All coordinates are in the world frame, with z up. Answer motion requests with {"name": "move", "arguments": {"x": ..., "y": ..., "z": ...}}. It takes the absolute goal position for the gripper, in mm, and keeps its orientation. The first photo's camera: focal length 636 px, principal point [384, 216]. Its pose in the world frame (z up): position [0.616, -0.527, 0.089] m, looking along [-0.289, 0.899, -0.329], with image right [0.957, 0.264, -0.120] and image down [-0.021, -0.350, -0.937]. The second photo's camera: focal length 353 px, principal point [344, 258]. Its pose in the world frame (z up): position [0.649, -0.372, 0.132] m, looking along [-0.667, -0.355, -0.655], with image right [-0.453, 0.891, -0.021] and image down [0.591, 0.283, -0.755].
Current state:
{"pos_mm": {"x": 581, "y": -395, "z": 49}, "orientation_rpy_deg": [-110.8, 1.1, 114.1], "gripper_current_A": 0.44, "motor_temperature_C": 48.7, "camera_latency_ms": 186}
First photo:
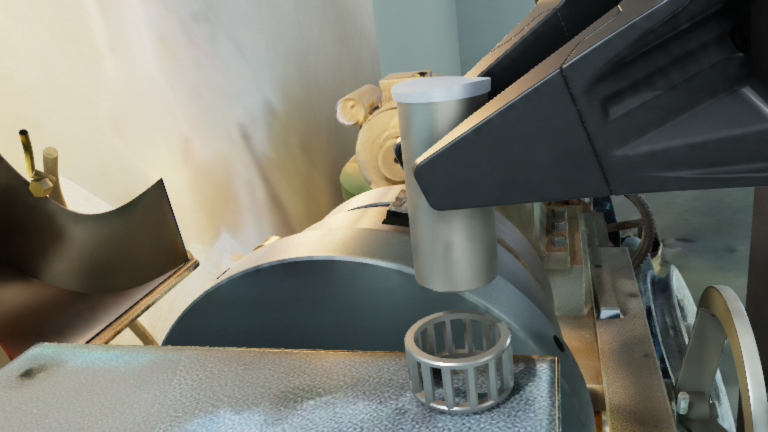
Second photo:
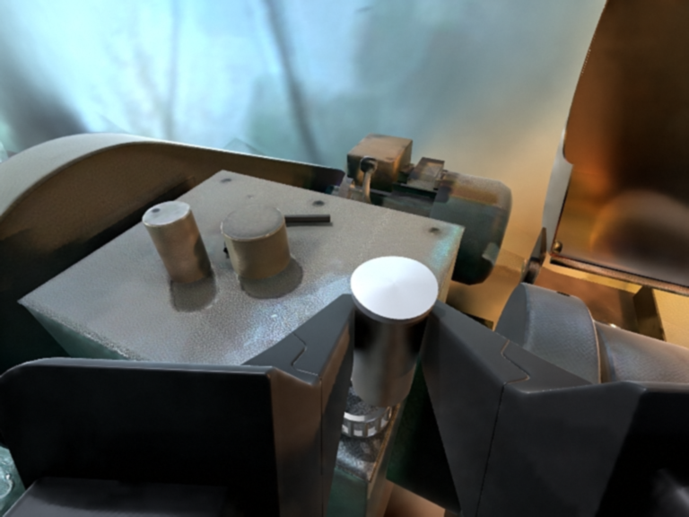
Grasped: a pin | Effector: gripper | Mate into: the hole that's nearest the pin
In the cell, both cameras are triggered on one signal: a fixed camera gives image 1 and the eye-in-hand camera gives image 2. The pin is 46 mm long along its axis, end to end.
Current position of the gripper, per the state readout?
{"x": 581, "y": -395, "z": 49}
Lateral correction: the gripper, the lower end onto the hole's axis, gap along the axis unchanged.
{"name": "move", "arguments": {"x": 581, "y": -403, "z": 49}}
